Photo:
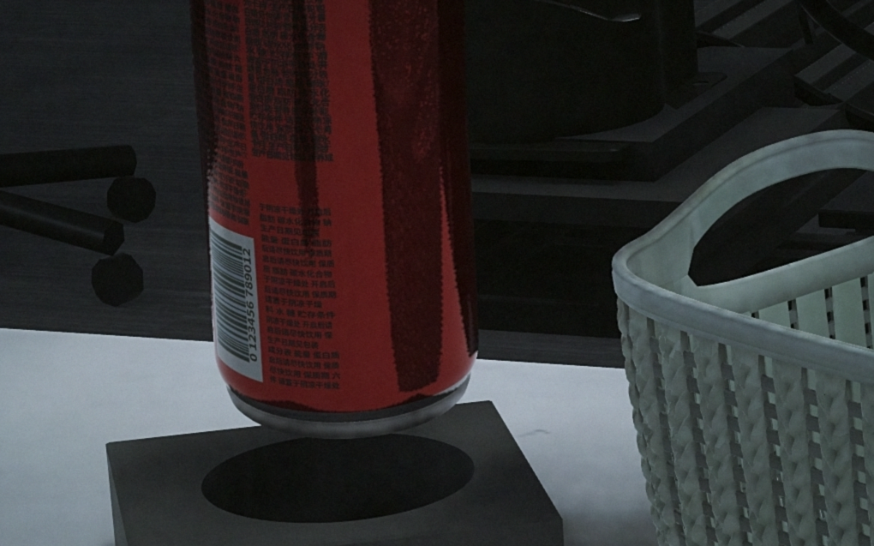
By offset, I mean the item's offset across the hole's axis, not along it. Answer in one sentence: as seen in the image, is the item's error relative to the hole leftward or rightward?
Its error is rightward.
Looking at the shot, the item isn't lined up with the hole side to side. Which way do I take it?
Left
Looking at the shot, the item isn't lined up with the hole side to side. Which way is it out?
Right
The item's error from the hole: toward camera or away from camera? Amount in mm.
Toward camera, 1.7 mm.
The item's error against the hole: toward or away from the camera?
Toward
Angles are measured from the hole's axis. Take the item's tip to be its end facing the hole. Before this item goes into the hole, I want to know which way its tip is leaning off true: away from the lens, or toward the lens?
Away from the lens
